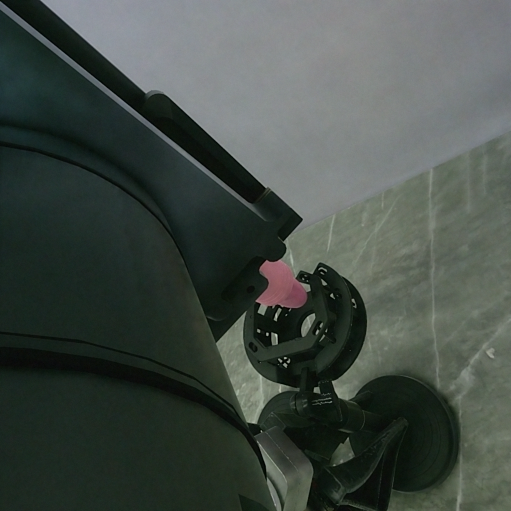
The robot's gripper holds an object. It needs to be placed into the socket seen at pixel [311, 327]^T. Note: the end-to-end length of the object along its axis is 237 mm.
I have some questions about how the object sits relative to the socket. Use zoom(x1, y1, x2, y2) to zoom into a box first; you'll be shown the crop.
zoom(220, 200, 380, 360)
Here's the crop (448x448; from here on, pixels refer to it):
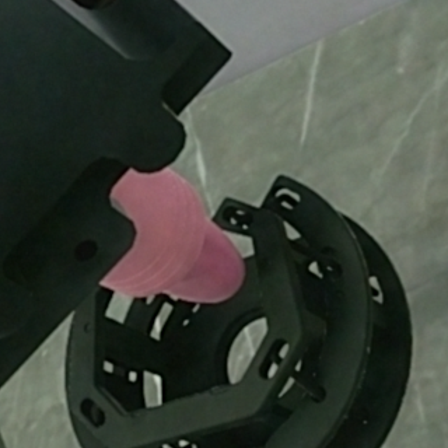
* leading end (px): (219, 274)
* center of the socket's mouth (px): (256, 357)
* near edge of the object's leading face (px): (242, 286)
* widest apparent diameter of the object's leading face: 61 px
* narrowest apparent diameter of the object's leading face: 52 px
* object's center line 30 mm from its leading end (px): (161, 241)
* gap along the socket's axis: 49.1 mm
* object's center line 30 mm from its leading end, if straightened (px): (152, 233)
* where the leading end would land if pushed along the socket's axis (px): (308, 329)
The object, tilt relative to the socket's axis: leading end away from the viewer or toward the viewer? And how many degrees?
away, 7°
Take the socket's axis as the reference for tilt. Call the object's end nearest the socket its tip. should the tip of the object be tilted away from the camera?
no
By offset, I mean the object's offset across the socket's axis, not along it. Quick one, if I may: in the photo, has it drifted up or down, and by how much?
Up, 15.5 mm
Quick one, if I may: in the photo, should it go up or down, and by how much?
Down, 15.5 mm
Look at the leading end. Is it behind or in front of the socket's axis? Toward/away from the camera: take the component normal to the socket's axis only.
in front
